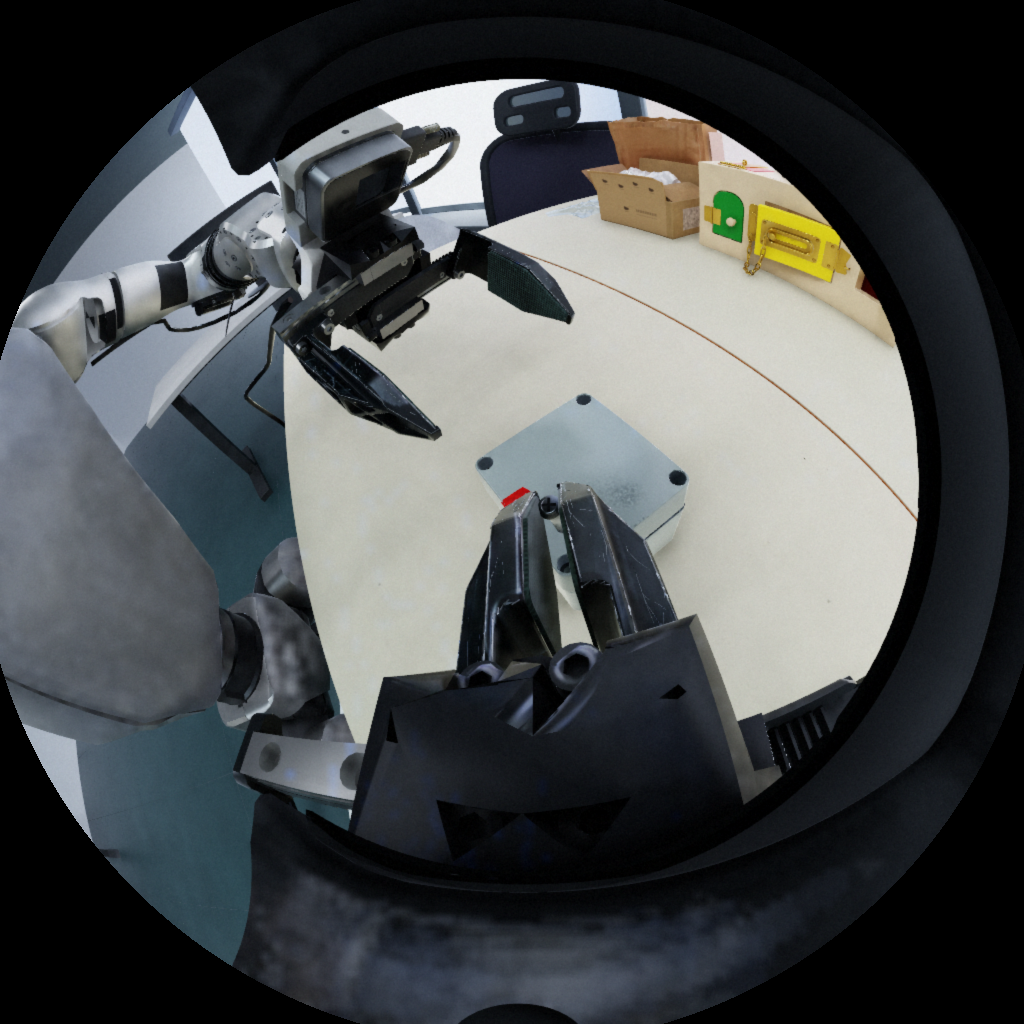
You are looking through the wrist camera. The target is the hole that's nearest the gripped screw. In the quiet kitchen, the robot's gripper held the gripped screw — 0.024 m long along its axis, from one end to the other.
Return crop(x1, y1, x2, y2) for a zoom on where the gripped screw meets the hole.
crop(510, 480, 640, 610)
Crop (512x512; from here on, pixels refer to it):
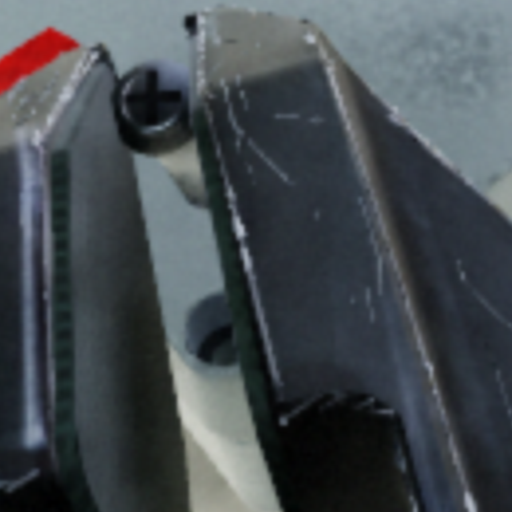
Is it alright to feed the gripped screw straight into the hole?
Not yet. Tilt the gripped screw's rear end 5 deg right and 9 deg away from the camera, pivoting on its leading end. Shift the gripped screw 2.0 mm left and 2.3 mm towards the camera. Then slide it straight in.
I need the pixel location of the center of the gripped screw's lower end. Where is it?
x=208, y=189
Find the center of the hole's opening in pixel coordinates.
x=224, y=327
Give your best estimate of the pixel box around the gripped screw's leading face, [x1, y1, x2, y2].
[185, 166, 232, 213]
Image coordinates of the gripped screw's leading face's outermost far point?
x=202, y=167
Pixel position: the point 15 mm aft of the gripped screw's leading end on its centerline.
x=176, y=136
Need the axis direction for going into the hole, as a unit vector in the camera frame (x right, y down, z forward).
[0.24, 0.49, 0.84]
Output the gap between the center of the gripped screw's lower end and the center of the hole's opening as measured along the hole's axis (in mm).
25.7
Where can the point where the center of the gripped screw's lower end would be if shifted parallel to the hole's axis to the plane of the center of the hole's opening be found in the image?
x=238, y=302
